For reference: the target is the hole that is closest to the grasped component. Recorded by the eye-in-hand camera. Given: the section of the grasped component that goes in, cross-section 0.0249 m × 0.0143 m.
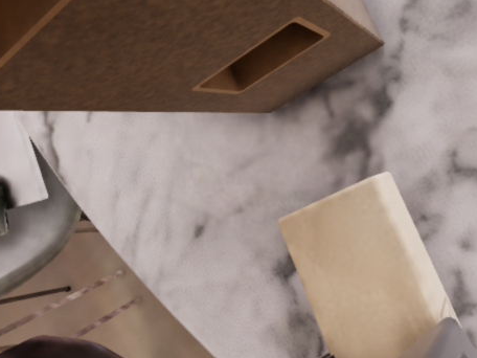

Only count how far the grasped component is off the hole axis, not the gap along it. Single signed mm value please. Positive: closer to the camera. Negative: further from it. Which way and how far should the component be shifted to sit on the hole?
3
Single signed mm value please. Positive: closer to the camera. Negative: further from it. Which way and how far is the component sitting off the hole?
-3
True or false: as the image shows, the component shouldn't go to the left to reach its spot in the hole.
False
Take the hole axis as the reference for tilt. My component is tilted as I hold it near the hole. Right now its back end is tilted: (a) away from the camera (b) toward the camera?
b
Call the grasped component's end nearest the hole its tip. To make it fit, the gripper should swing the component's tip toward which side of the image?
Left
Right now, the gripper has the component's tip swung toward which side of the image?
Right
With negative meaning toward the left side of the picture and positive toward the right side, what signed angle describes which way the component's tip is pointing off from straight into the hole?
+2°
